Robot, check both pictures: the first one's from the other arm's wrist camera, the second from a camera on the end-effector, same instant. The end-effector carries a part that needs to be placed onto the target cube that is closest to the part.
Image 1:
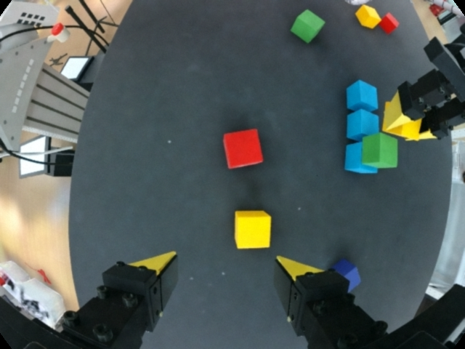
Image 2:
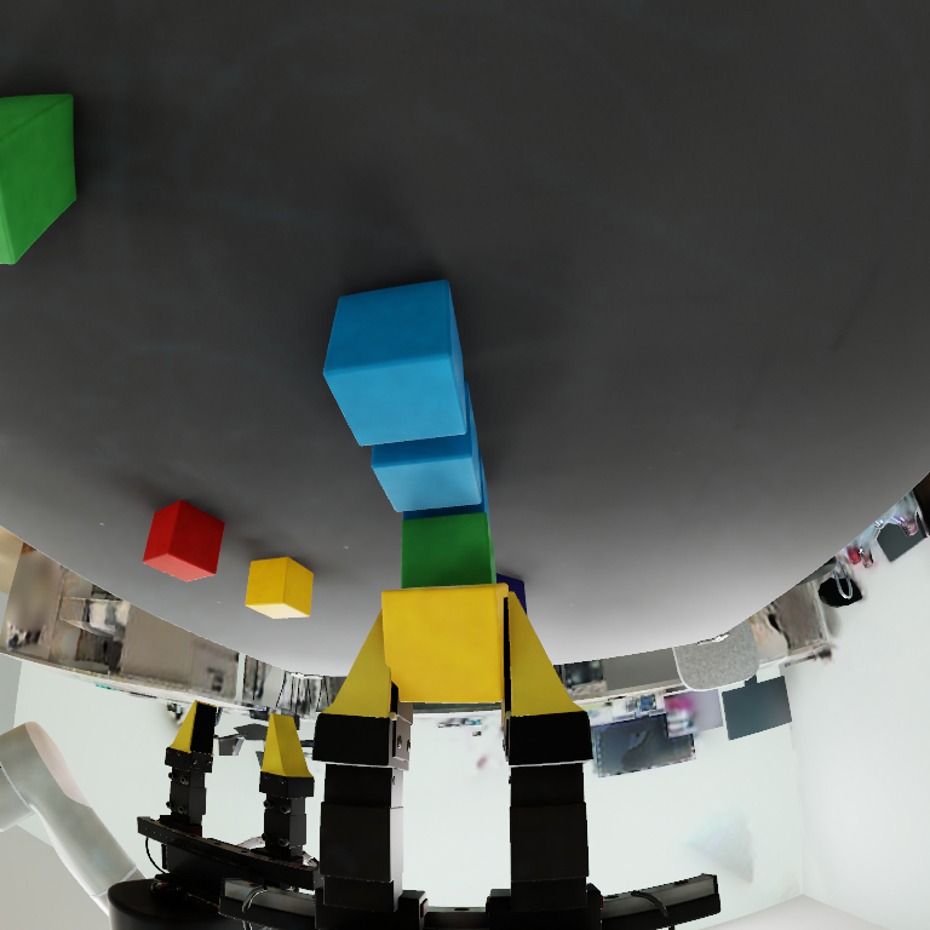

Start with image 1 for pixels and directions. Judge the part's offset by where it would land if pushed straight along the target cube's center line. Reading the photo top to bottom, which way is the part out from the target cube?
Toward the bottom

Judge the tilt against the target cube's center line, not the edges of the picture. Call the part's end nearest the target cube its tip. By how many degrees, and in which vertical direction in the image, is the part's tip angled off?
16.3° up

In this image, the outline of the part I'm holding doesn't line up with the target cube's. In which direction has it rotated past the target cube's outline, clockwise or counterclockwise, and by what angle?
Counterclockwise, 4.9°.

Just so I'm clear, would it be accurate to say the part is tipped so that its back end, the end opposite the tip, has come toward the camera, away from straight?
Yes

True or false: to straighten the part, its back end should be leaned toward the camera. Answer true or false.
false

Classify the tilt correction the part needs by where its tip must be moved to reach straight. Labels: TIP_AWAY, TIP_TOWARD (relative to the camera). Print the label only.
TIP_TOWARD

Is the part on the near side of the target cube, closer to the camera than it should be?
No
